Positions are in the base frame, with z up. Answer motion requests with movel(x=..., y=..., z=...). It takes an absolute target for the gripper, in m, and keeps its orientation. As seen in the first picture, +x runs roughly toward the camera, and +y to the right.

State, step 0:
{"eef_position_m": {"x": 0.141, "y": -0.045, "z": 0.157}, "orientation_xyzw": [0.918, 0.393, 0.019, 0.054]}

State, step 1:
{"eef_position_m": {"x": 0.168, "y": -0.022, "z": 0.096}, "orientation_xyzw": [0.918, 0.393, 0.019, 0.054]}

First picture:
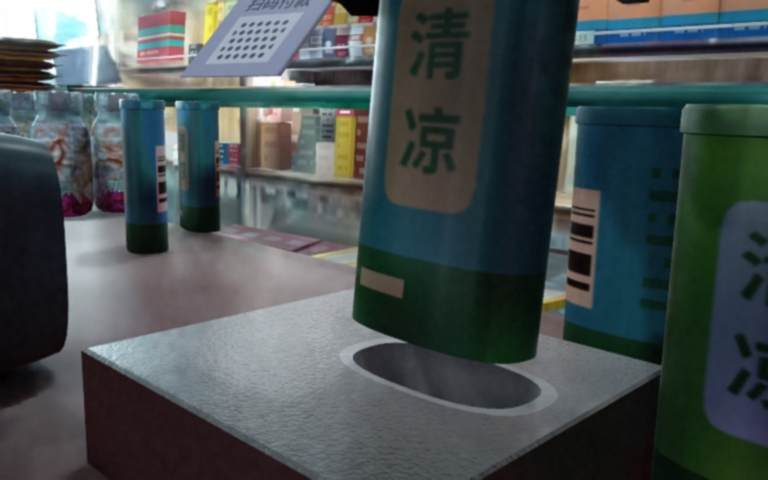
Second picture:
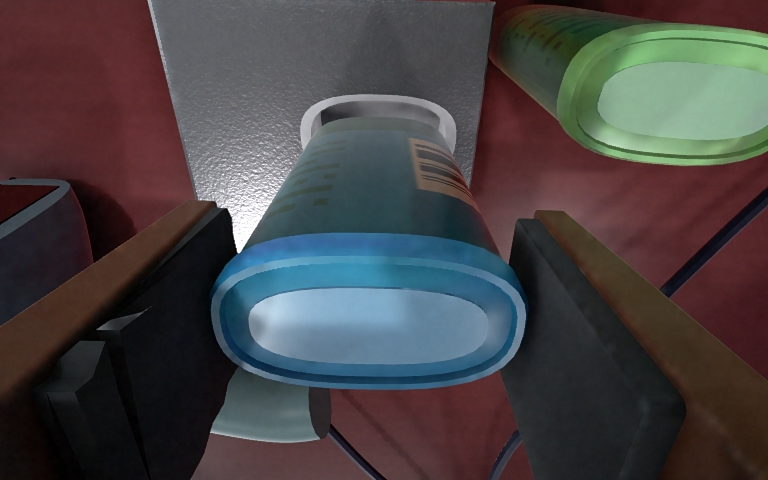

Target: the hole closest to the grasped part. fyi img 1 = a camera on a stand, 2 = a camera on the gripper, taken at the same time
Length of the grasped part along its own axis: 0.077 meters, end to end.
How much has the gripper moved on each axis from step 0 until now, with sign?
{"x": 0.027, "y": 0.023, "z": -0.061}
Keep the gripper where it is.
movel(x=0.168, y=-0.022, z=0.096)
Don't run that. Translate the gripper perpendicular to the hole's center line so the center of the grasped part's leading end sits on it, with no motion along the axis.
movel(x=0.166, y=-0.021, z=0.096)
